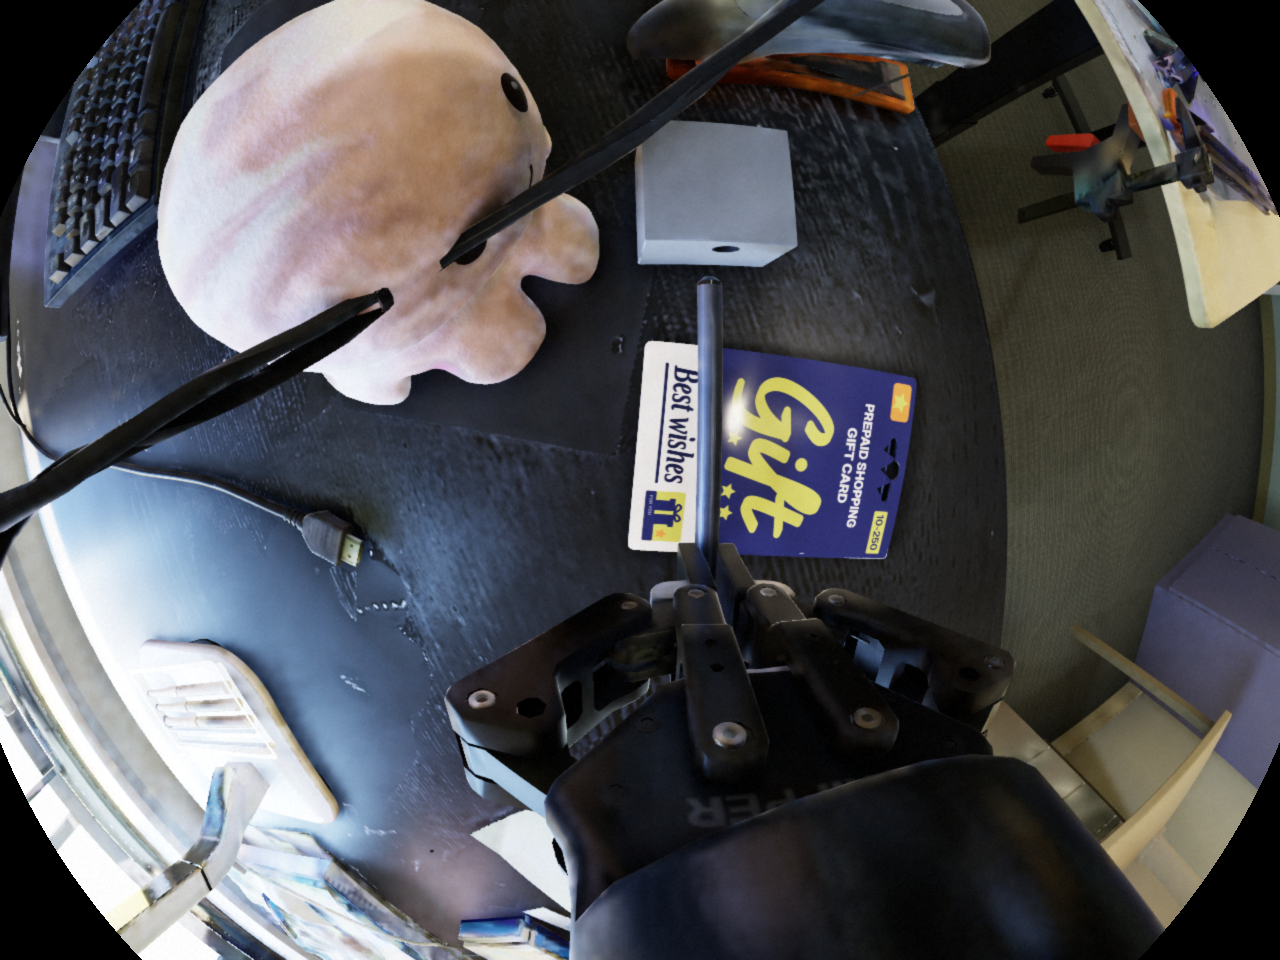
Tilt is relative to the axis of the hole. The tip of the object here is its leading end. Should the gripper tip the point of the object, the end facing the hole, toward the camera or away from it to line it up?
Toward the camera
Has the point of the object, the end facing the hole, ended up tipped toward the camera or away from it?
Away from it
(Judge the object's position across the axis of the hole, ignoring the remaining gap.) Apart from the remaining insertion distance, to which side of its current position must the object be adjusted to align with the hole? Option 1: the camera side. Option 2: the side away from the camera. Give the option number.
2
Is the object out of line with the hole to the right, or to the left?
left
